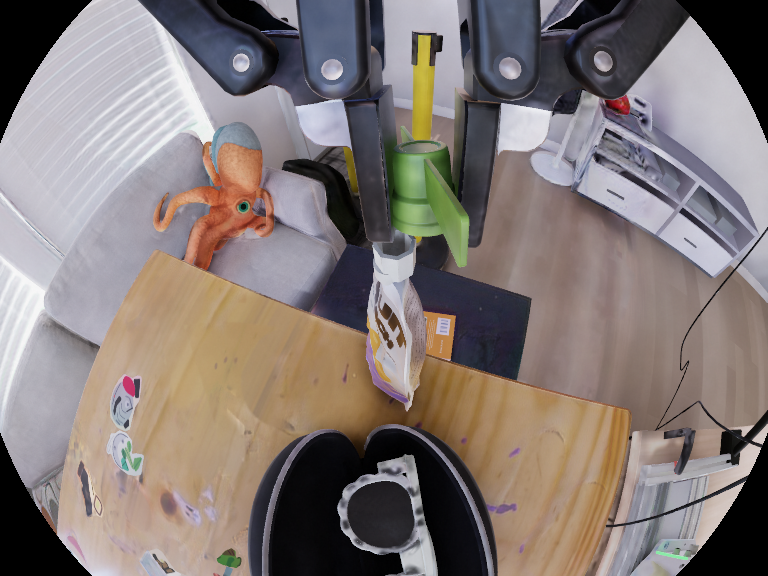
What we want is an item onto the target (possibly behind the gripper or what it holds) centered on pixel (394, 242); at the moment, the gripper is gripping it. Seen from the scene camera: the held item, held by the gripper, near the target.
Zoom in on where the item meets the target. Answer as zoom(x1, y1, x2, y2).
zoom(300, 70, 500, 270)
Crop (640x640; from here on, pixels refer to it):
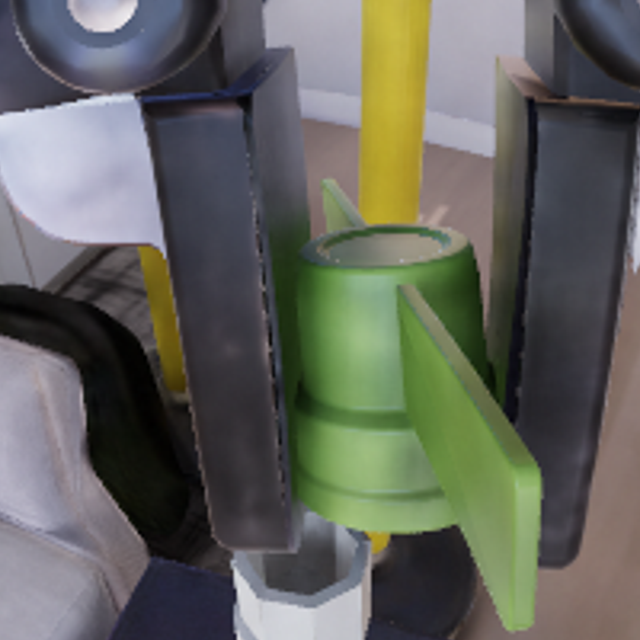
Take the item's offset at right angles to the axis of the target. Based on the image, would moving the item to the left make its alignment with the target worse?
No
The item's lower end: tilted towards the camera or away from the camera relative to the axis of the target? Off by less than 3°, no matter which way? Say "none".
towards
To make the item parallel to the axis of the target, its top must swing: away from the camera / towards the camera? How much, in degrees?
towards, 18°
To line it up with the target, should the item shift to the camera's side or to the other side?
the camera's side
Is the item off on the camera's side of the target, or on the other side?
the other side
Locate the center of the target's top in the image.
[302, 550]
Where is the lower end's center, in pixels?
[403, 476]
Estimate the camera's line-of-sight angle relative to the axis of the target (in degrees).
38°
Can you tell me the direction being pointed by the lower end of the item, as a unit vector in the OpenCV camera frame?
[0.15, 0.72, 0.68]
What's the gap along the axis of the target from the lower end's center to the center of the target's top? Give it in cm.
0.8 cm
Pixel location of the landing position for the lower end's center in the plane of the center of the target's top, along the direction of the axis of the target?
[399, 534]
